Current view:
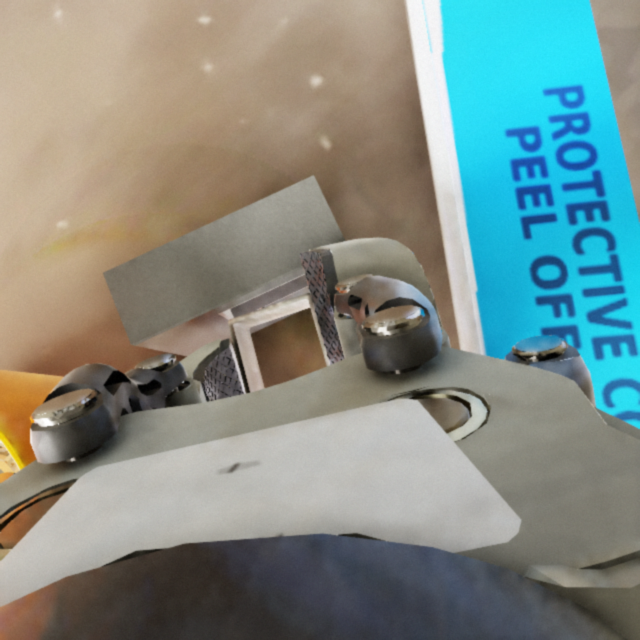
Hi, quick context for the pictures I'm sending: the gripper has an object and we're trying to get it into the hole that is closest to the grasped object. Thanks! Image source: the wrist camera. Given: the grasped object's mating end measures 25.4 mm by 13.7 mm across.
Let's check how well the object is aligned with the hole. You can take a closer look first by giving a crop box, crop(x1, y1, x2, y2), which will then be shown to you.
crop(220, 230, 390, 400)
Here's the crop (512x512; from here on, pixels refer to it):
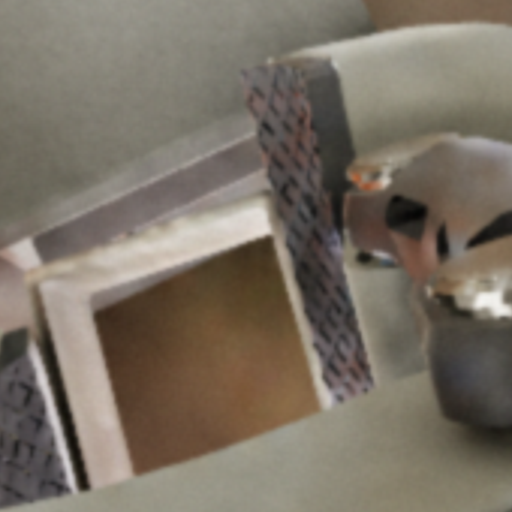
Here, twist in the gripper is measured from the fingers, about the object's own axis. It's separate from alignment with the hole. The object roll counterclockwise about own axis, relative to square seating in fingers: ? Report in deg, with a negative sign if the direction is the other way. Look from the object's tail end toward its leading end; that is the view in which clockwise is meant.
10
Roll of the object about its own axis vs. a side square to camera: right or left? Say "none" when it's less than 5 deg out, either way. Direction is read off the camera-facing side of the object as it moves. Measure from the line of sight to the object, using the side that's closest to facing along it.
Left
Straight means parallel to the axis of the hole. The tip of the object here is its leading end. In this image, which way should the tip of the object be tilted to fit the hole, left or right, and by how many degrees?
Left, 8 degrees
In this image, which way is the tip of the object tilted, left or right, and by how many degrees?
Right, 8 degrees
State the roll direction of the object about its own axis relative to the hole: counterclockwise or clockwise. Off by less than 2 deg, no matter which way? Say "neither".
Counterclockwise
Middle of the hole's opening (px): (150, 202)
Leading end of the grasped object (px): (166, 239)
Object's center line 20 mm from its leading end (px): (223, 438)
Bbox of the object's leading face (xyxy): [21, 186, 303, 286]
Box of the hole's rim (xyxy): [6, 127, 281, 270]
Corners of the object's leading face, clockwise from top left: (21, 271), (273, 186), (303, 208), (71, 286)
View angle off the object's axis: 78 deg
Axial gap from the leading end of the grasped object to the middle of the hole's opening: 4 mm
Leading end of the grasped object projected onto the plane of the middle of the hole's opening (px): (150, 202)
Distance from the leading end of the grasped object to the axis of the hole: 0 mm
